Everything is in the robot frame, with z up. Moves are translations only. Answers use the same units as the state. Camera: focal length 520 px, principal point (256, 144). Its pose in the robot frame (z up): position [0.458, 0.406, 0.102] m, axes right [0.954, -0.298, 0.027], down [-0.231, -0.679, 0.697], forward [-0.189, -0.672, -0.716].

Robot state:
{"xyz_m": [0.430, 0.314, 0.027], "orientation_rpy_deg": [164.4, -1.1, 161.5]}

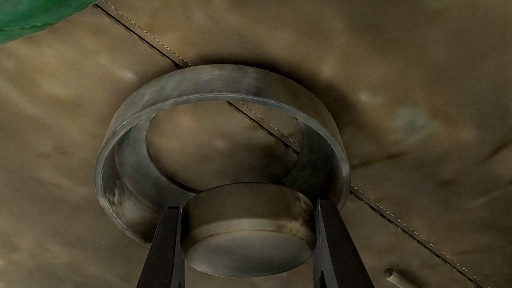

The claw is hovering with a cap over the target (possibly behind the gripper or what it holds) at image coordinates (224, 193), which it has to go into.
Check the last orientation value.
[164.4, -1.1, 161.5]
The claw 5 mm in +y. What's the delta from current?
[0.000, 0.005, 0.000]
